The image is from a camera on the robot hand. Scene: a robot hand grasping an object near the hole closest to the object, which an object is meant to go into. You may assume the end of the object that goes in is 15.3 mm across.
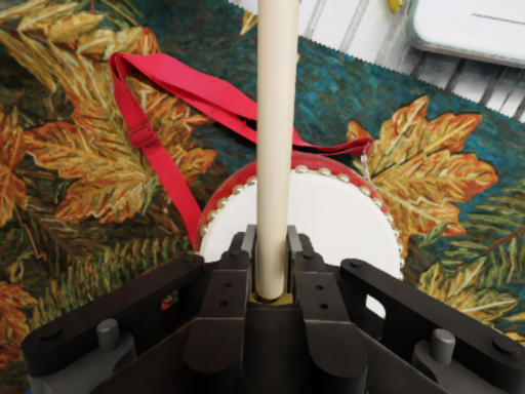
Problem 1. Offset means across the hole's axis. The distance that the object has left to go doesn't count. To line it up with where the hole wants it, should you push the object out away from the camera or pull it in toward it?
Push out

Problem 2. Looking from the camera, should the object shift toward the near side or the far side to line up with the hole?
Far side

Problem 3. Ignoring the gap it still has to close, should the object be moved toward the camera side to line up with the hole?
No

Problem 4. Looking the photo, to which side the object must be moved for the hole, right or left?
Left

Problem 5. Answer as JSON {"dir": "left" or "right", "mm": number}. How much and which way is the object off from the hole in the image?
{"dir": "right", "mm": 1.9}

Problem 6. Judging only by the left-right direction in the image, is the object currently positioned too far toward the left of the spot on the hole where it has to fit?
No

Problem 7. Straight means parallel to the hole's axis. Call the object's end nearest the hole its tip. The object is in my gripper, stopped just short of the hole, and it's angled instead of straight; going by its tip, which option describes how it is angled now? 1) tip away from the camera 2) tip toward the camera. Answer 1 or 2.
2

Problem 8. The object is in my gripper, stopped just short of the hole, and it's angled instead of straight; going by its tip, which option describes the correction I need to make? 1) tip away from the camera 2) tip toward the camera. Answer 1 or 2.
1
